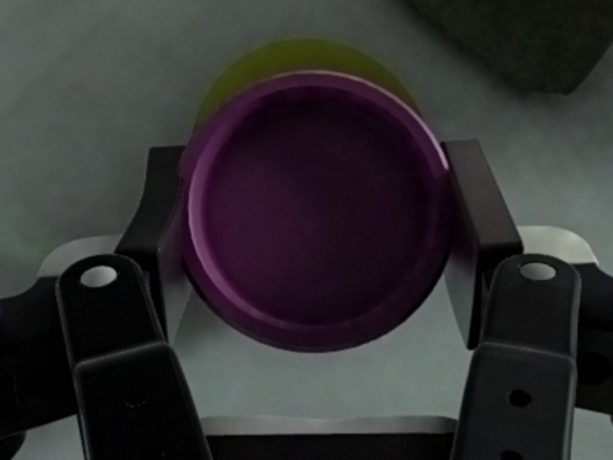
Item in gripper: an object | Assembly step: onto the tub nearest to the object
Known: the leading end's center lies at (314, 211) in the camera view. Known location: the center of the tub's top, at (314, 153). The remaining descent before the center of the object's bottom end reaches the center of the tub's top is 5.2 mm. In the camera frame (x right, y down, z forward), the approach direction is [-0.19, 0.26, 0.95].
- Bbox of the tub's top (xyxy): [191, 39, 431, 276]
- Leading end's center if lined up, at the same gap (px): (319, 146)
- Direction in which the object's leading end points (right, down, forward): [-0.02, 0.25, 0.97]
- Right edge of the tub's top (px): (433, 159)

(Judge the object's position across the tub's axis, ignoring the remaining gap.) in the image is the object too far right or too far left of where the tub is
too far left

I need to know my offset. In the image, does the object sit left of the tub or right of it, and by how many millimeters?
Left of it, 0.9 mm

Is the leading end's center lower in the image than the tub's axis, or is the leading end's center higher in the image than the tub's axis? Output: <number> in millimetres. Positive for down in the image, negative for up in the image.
12.3

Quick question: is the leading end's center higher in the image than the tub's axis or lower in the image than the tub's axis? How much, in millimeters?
12.3 mm lower

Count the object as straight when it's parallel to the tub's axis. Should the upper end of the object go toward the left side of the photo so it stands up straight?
No

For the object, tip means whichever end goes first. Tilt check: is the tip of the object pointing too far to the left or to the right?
right
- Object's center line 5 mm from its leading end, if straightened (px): (319, 206)
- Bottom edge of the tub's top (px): (313, 278)
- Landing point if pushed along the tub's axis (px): (309, 217)
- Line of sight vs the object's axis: 10.9 degrees
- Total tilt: 9.6 degrees
